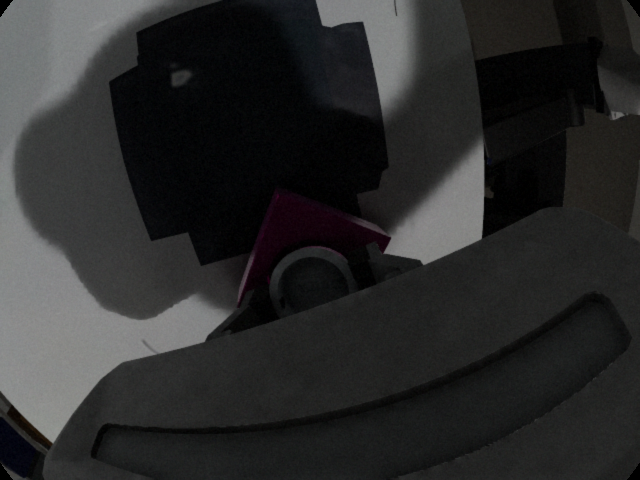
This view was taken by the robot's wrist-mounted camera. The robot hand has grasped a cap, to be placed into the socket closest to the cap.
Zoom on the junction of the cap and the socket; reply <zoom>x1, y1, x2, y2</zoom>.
<zoom>240, 210, 410, 380</zoom>
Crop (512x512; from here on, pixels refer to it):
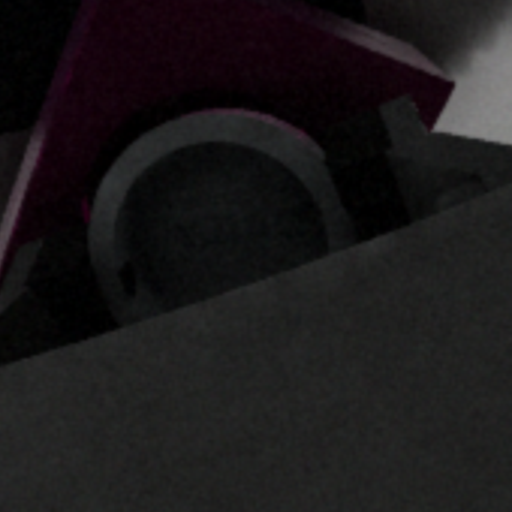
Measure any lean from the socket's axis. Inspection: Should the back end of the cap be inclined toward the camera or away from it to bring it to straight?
The back end should be inclined 24° away from the camera.
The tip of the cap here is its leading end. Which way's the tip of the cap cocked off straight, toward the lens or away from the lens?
Away
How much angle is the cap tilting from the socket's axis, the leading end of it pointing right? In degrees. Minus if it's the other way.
+13
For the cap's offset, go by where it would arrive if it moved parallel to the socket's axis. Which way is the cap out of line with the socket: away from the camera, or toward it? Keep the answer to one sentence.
It is out of line away from the camera.
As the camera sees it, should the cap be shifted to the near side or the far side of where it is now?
the near side
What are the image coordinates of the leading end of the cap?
(238, 223)
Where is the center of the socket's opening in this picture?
(205, 203)
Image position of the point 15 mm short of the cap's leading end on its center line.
(223, 244)
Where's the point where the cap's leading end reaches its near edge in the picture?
(213, 115)
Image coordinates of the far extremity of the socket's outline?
(237, 295)
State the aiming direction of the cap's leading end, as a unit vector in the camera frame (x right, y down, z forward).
[0.15, -0.05, 0.99]
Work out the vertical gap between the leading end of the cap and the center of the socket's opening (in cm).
0.76 cm
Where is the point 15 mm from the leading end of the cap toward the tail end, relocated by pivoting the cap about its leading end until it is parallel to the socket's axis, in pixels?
(256, 273)
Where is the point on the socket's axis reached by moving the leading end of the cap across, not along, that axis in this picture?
(212, 225)
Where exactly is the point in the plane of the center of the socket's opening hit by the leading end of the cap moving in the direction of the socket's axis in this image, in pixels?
(230, 201)
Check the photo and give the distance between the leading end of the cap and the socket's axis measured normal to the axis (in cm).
0.43 cm
